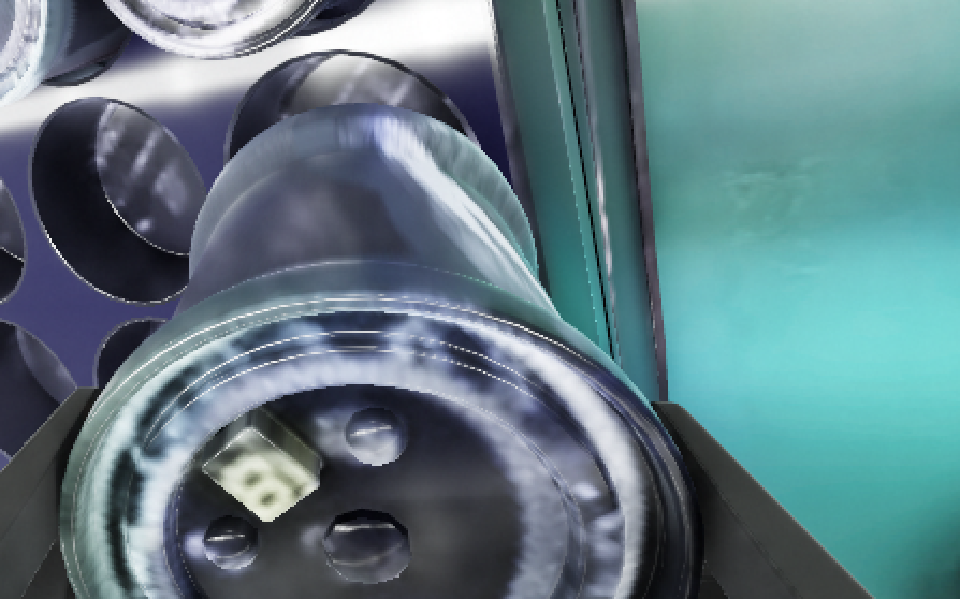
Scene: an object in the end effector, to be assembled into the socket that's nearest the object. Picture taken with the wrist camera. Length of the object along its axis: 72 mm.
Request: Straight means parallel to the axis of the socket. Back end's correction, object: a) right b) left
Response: b

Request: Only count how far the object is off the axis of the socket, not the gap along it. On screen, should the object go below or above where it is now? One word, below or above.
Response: above

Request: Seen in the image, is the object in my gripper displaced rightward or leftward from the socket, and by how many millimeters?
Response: Rightward, 15 mm
